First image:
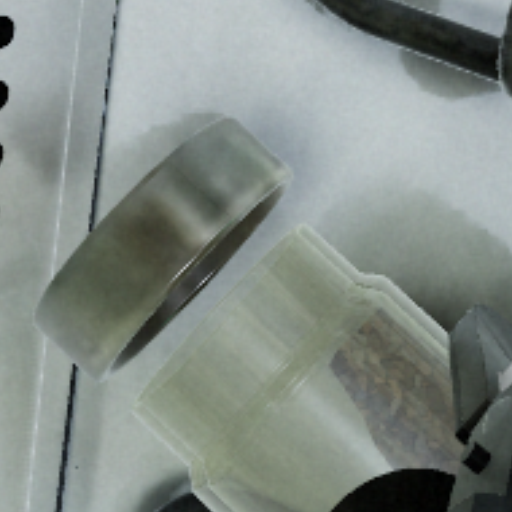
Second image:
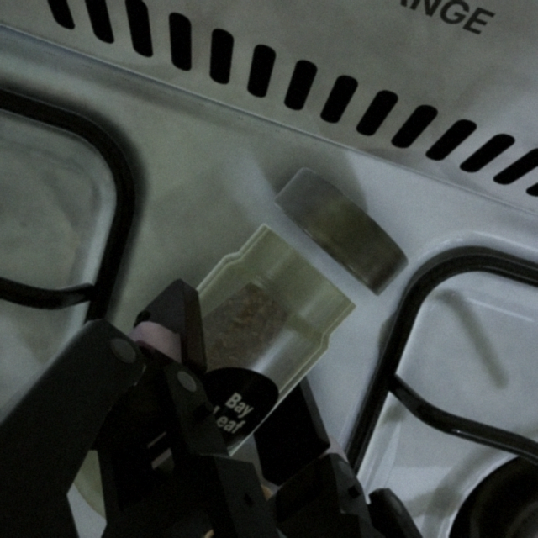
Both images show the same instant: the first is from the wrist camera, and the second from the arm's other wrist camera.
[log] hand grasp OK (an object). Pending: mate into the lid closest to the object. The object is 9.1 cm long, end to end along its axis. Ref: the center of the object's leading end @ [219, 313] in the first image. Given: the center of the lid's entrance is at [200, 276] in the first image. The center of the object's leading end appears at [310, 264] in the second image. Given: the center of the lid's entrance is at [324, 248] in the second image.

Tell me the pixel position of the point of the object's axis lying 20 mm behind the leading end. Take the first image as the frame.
[315, 402]

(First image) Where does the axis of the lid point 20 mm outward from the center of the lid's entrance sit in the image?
[295, 363]

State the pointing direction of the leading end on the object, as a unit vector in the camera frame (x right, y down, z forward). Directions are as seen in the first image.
[-0.75, -0.66, 0.09]

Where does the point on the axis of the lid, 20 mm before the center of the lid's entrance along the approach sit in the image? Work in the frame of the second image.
[280, 296]

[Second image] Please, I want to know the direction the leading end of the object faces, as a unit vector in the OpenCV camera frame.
[0.66, -0.75, -0.08]

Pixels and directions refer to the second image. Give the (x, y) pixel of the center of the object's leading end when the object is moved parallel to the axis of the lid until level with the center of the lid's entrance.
[324, 249]

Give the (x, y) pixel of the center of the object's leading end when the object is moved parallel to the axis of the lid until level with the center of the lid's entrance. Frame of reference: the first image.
[190, 286]

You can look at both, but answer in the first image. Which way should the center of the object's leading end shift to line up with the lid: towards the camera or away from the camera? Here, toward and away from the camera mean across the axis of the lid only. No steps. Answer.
Away

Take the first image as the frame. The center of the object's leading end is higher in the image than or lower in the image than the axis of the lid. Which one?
Lower

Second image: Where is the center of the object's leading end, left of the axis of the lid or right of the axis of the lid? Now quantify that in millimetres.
0.1 mm right

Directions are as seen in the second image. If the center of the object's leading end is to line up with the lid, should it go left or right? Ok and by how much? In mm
0.1 mm left
